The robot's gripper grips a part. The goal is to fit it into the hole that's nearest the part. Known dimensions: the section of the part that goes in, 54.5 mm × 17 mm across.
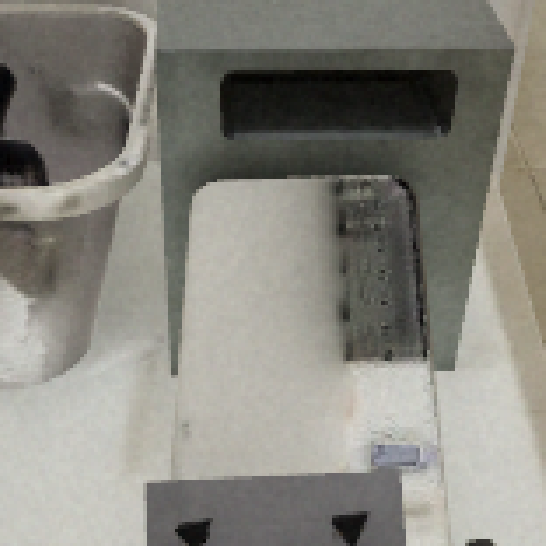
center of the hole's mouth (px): (338,105)
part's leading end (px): (304,192)
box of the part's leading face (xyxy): [203, 168, 403, 214]
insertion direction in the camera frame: [-0.04, -0.60, 0.80]
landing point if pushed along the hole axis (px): (302,181)

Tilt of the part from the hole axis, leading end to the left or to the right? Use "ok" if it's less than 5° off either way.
right

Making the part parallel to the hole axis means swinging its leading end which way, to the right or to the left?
left

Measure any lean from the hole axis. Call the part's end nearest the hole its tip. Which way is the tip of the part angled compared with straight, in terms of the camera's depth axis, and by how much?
Toward the camera, 20.1°

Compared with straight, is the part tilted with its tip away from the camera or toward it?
It's tilted with its tip toward the camera.

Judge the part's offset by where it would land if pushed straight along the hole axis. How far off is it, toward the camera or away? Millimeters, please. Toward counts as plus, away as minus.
-19.0 mm

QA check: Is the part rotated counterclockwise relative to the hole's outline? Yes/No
Yes

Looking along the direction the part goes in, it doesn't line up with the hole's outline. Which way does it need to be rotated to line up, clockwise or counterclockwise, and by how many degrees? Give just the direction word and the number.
clockwise 5.9

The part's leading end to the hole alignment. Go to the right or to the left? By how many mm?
right, 12.0 mm

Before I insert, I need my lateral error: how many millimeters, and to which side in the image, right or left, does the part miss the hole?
12.0 mm, left
